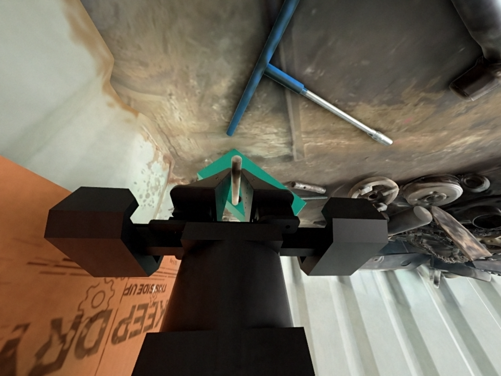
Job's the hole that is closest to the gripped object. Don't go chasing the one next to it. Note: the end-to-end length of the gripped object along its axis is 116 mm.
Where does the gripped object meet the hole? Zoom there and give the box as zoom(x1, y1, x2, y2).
zoom(190, 160, 290, 260)
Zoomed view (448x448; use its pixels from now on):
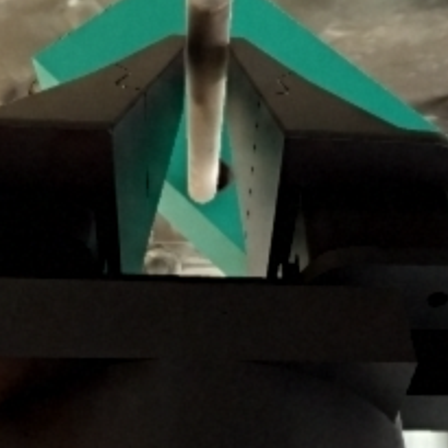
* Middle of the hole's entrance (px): x=213, y=175
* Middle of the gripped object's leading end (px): x=202, y=191
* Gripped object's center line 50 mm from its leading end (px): x=204, y=129
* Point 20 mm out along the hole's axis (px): x=214, y=148
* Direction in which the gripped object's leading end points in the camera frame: [-0.10, 0.46, 0.88]
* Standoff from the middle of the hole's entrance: 5.6 mm
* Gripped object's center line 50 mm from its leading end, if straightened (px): x=205, y=116
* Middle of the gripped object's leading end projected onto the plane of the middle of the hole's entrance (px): x=201, y=198
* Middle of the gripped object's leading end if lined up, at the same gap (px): x=213, y=168
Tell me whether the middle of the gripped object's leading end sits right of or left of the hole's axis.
Left
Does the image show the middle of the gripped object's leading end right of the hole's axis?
No
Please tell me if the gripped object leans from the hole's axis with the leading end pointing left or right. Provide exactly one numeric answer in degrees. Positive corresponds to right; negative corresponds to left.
0
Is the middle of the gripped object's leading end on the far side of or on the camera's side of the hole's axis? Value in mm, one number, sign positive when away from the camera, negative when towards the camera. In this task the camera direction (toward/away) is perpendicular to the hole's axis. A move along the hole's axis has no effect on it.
-9.9
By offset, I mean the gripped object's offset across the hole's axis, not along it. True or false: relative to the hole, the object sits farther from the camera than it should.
False
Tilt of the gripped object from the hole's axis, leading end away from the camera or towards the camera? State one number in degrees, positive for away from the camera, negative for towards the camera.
5
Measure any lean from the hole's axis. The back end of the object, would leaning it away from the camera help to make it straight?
Yes
